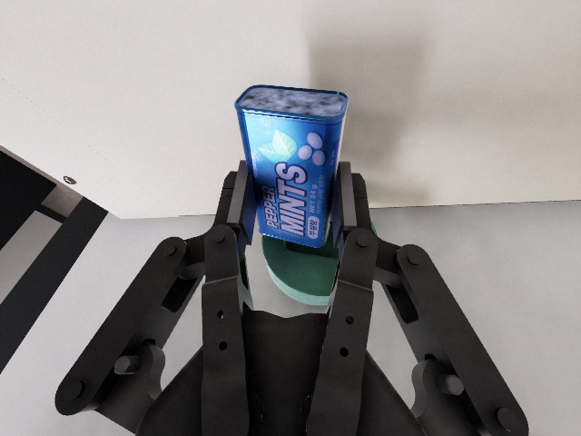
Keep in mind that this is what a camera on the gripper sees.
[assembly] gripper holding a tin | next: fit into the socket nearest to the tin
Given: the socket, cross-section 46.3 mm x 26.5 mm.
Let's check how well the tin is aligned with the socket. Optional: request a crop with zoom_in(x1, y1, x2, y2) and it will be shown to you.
zoom_in(160, 20, 410, 270)
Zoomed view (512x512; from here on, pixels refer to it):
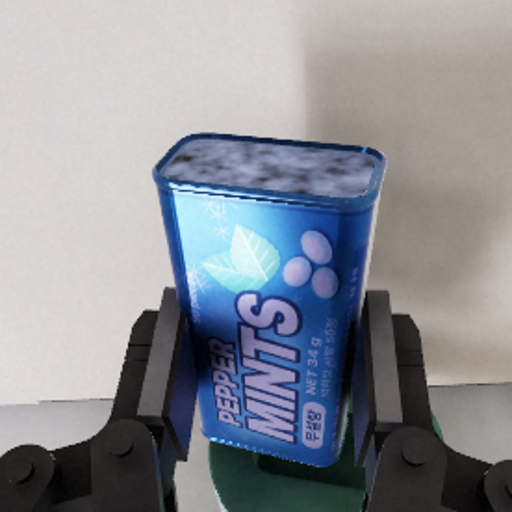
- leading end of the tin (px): (274, 424)
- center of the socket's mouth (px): (326, 444)
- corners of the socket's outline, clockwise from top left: (264, 399), (401, 421), (396, 496), (247, 469)
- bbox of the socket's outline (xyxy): [247, 399, 401, 496]
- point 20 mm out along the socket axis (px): (332, 413)
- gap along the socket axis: 13.1 mm
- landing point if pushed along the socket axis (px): (274, 444)

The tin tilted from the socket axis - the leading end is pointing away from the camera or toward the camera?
toward

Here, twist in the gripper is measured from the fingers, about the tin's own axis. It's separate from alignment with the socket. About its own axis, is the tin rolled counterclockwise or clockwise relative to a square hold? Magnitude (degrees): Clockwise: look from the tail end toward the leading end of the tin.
13° clockwise

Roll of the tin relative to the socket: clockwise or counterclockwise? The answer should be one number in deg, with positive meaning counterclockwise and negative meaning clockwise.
-5

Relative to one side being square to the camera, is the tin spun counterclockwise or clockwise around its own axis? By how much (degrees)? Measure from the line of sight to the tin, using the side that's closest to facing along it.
16° clockwise
